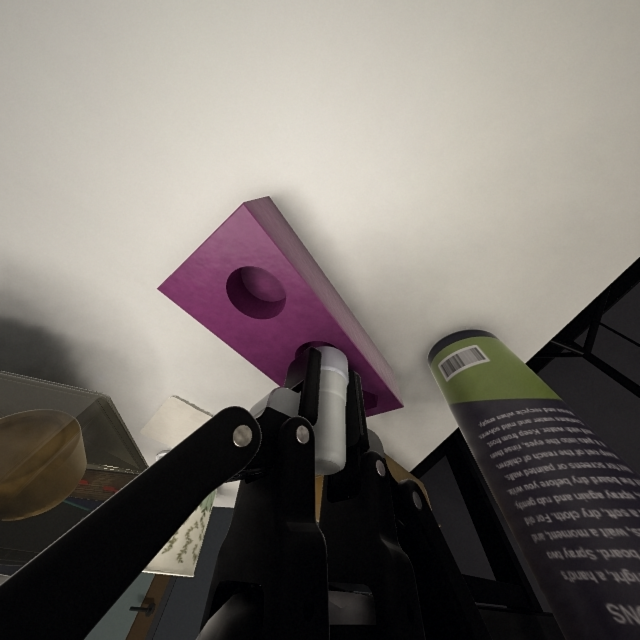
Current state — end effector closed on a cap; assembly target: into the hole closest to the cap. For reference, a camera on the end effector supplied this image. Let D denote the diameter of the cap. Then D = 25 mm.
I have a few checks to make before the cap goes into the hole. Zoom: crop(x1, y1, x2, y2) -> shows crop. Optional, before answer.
crop(240, 310, 450, 520)
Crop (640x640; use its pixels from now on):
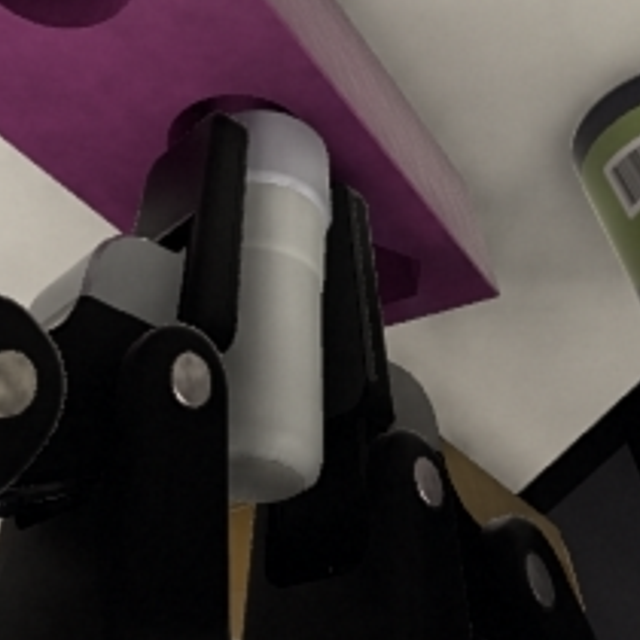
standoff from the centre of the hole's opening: 3 mm

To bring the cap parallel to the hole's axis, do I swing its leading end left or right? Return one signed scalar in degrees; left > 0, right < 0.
0
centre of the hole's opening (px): (238, 148)
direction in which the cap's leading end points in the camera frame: [0.07, -0.60, 0.80]
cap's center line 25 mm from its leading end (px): (254, 278)
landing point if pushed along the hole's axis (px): (261, 146)
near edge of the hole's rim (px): (241, 94)
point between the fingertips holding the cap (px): (256, 179)
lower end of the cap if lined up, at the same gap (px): (238, 158)
